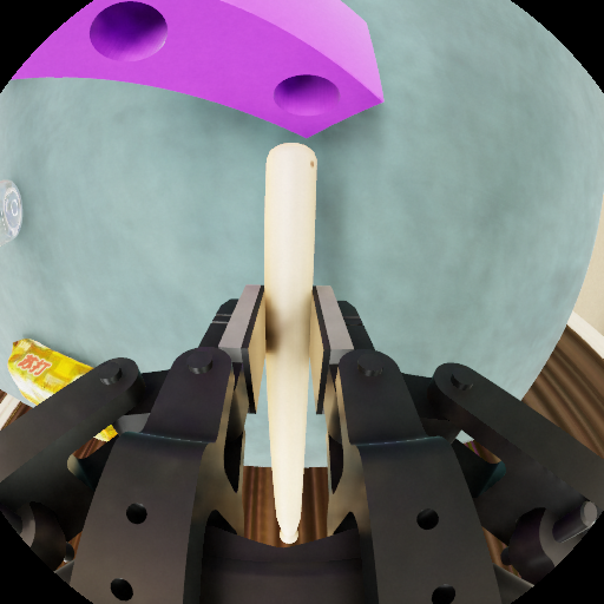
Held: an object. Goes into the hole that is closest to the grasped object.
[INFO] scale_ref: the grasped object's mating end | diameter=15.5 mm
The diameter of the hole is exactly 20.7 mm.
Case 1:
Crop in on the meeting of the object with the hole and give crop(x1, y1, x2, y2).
crop(180, 60, 500, 380)
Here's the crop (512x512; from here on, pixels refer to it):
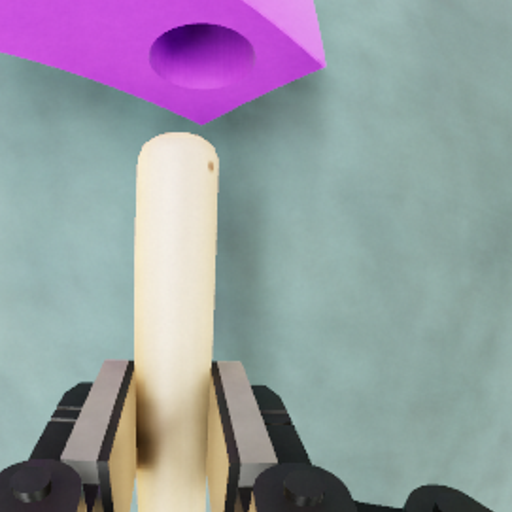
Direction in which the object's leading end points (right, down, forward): [0.03, -0.96, -0.27]
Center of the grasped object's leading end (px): (179,136)
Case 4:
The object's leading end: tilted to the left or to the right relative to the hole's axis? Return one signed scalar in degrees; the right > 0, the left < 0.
0
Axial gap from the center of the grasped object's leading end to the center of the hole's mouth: 15.0 mm
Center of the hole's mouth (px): (202,59)
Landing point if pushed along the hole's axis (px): (181,80)
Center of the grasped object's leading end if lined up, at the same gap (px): (201,116)
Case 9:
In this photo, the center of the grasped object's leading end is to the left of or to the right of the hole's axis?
Left
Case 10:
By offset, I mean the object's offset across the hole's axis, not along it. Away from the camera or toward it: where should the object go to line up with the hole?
Toward it
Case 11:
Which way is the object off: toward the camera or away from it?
Away from the camera, 7.5 mm.
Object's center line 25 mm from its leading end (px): (175,259)
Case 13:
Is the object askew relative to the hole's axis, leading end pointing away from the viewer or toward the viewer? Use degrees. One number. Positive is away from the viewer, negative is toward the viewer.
-12
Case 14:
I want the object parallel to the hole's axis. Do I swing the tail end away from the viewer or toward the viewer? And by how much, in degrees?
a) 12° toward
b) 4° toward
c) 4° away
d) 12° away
a
